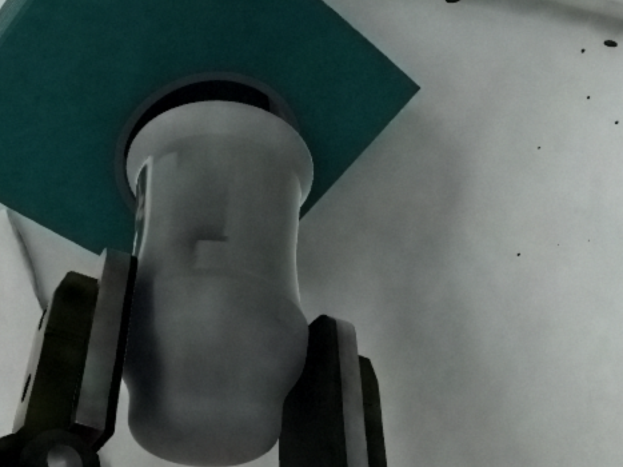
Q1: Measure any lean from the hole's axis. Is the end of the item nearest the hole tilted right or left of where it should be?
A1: right

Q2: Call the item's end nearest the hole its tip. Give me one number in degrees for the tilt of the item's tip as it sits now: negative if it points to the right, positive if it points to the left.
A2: -18.6°

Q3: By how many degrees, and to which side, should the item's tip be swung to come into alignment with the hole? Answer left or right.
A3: 18.6 degrees, left

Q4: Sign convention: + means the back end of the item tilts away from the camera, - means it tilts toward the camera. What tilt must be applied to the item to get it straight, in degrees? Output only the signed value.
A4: -9.5

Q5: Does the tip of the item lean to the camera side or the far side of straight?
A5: It leans to the camera side, by 9.5°.

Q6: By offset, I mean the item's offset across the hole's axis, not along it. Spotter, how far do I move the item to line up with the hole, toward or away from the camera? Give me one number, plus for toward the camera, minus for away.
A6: -5.9 mm

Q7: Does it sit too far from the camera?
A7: No.

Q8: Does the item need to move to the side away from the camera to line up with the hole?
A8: Yes
